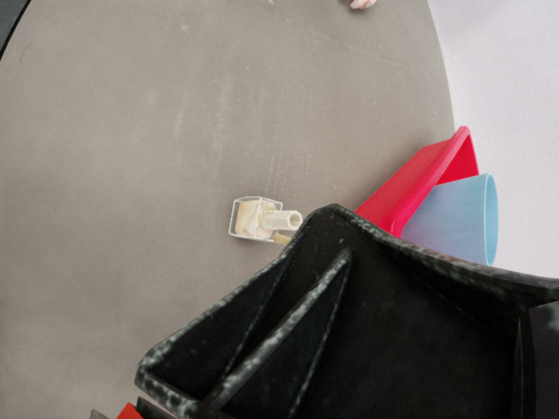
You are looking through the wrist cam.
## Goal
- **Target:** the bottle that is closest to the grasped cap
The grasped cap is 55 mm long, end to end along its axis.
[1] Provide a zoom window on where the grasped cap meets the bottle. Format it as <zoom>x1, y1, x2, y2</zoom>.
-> <zoom>200, 190, 320, 310</zoom>
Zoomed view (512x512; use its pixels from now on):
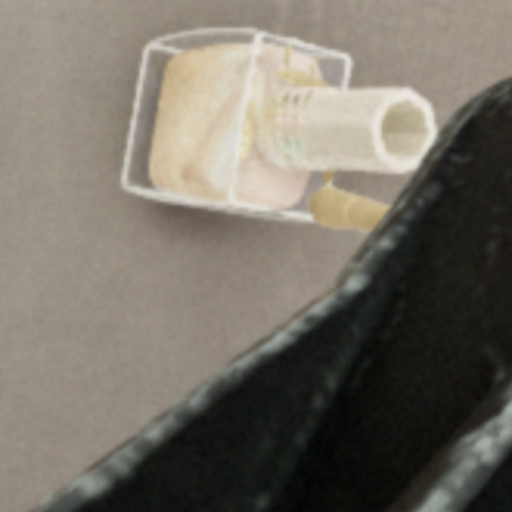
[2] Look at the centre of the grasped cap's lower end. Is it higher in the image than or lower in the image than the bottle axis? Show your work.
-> Leading end at [313, 203], bottle at [404, 130]
Gap along the axis ≈ 9.2 mm
Pushed straight in, it lands at [270, 198]
Its miss has a component of 76.1 px down in the image
Scale that way ≈ 7.94 px/mm
Offset = 76.1 / 7.94 = 9.6 mm
Answer: Lower
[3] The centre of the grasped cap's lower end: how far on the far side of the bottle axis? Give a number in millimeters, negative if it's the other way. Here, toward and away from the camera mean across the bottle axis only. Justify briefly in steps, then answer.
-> Leading end at [313, 203], bottle at [404, 130]
Gap along the axis ≈ 9.2 mm
Pushed straight in, it lands at [270, 198]
Its miss has a component of 129.4 px towards the camera
Scale that way ≈ 6.44 px/mm
Offset = 129.4 / 6.44 = 20.1 mm
Answer: -20.1
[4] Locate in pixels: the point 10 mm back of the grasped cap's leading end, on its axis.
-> [359, 213]
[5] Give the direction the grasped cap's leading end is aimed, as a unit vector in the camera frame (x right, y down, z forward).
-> [-0.51, -0.02, 0.86]
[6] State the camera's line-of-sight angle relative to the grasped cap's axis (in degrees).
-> 30°
